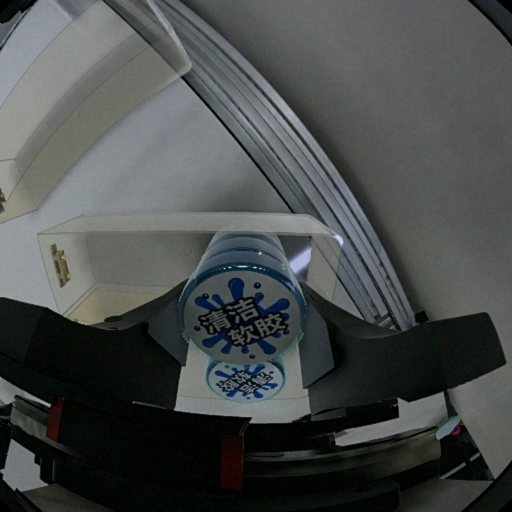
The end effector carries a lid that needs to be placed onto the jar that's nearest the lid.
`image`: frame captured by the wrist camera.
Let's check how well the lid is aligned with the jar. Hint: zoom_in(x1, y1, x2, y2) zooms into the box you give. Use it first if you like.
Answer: zoom_in(150, 190, 350, 390)
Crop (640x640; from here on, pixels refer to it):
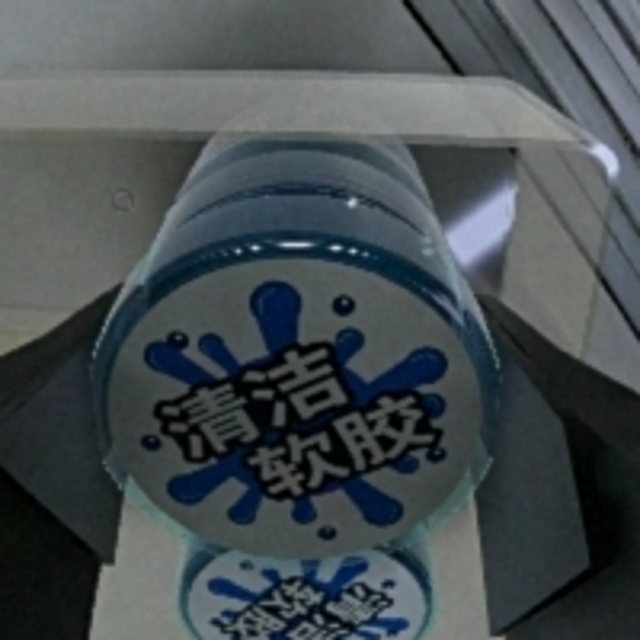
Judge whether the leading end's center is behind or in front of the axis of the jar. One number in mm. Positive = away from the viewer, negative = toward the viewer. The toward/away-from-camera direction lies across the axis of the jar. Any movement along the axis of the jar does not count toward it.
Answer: -3.1
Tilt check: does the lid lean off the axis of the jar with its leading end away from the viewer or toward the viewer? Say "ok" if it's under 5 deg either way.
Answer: ok
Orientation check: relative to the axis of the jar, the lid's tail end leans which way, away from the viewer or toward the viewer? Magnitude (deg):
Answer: 1 deg toward
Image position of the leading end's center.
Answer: (296, 375)
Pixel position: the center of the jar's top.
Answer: (297, 346)
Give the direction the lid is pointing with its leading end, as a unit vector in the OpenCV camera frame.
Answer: [-0.02, -0.35, 0.94]
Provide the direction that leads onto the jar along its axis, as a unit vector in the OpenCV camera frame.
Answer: [-0.02, -0.37, 0.93]
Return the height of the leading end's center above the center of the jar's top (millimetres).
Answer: 14.5
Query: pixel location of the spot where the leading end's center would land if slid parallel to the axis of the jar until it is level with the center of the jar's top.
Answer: (299, 332)
